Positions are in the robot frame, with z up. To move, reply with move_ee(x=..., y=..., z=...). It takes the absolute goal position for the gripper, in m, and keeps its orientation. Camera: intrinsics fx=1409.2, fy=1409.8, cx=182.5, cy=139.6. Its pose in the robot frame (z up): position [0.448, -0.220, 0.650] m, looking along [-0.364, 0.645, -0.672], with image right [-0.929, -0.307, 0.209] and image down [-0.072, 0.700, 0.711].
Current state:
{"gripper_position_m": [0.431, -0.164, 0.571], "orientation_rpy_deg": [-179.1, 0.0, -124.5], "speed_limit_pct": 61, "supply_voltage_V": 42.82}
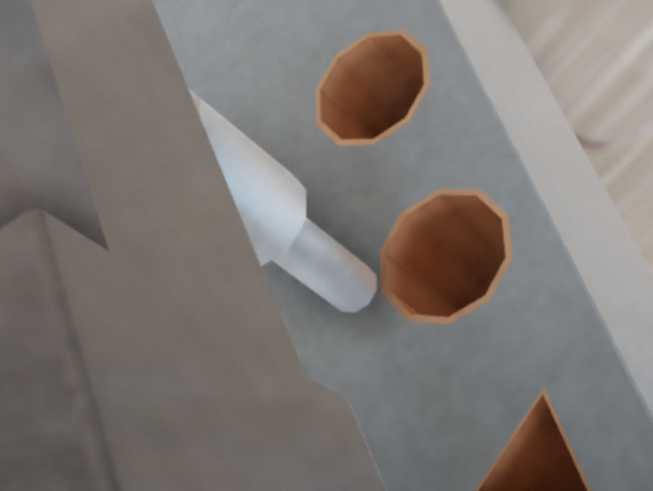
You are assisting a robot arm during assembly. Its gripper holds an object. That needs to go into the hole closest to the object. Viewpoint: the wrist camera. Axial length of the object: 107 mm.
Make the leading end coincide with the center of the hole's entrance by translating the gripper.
move_ee(x=0.421, y=-0.166, z=0.568)
